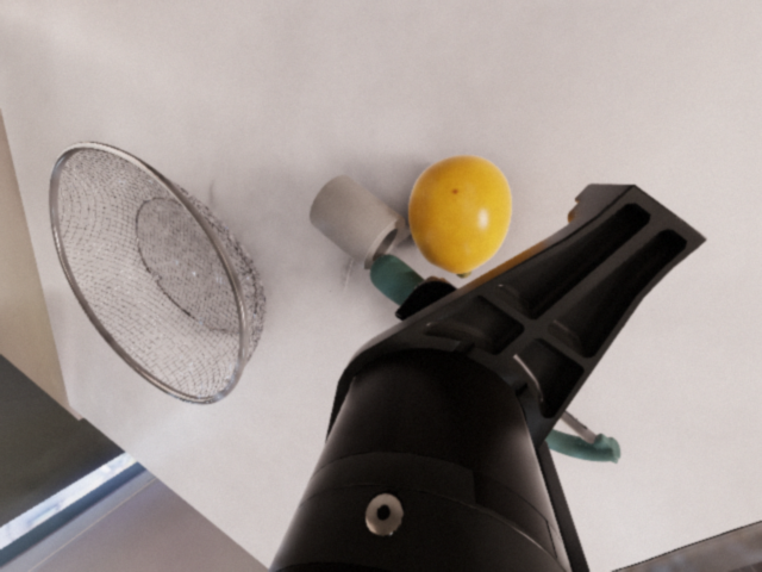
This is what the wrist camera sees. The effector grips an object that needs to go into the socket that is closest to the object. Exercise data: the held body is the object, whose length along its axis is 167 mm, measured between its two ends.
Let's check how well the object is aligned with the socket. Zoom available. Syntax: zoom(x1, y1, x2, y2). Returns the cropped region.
zoom(320, 190, 440, 310)
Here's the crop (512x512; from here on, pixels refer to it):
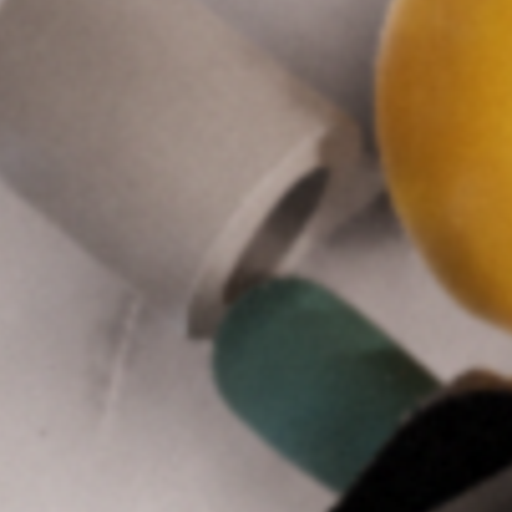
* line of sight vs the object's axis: 73 deg
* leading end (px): (232, 311)
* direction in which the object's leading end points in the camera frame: [-0.74, -0.63, 0.23]
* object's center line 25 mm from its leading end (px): (356, 413)
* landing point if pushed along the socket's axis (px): (225, 305)
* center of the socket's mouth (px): (276, 236)
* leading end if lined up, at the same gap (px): (283, 242)

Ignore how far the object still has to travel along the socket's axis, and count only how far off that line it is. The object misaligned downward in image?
Yes

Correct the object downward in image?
No

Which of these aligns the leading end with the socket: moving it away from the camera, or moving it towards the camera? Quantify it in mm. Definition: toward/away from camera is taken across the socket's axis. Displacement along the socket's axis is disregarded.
Unclear from this view: probably between 5.0 mm towards and 7.0 mm away. A closer look or another angle would help.
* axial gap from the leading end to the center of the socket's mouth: 1.4 mm
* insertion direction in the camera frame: [-0.75, -0.63, 0.20]
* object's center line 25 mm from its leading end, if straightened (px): (357, 413)
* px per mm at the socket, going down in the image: 6.7
